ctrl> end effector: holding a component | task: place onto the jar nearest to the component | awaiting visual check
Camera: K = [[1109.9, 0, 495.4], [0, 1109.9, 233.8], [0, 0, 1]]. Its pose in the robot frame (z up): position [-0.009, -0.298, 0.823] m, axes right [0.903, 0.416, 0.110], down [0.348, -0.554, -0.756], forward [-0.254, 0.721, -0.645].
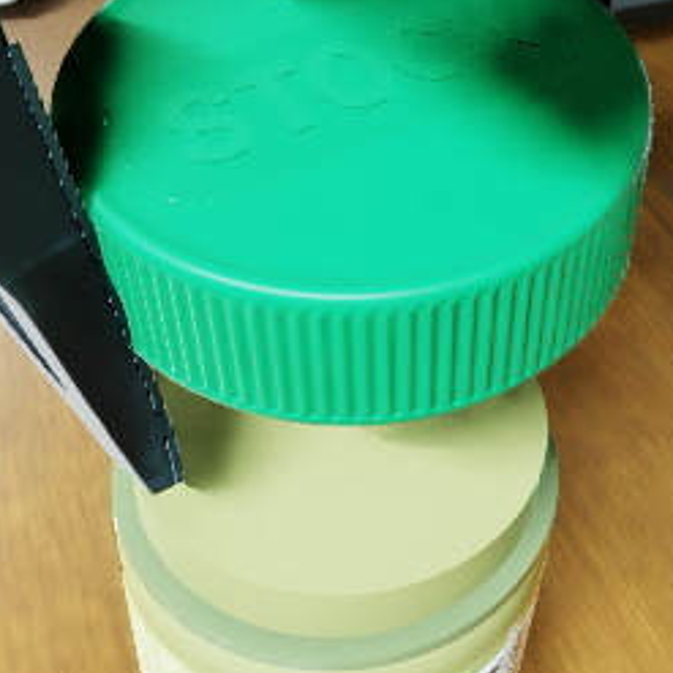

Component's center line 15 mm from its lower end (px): (359, 106)
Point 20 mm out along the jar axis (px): (346, 311)

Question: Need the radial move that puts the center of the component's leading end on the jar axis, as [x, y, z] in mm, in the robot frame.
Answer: [-0.3, -2.8, 0.0]
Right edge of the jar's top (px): (548, 413)

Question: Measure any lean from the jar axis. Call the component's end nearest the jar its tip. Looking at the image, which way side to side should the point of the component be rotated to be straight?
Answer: Left

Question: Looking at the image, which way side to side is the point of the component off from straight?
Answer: Right

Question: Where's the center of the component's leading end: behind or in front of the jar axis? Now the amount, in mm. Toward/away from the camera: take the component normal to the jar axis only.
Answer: 2.3 mm behind

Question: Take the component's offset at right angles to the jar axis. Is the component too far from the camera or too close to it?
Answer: Too far from the camera, by 2.3 mm.
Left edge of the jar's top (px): (127, 406)

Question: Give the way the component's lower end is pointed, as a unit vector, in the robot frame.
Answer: [0.00, 0.12, -0.99]

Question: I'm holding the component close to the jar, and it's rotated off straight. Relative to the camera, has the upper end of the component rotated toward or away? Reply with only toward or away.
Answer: toward

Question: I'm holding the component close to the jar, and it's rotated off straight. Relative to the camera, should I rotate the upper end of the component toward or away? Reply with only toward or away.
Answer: away

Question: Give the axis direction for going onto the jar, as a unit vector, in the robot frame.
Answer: [0.00, 0.00, -1.00]
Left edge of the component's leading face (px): (85, 199)
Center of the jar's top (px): (343, 410)

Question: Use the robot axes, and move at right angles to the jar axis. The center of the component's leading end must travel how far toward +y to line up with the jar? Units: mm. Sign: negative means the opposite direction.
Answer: -2.8
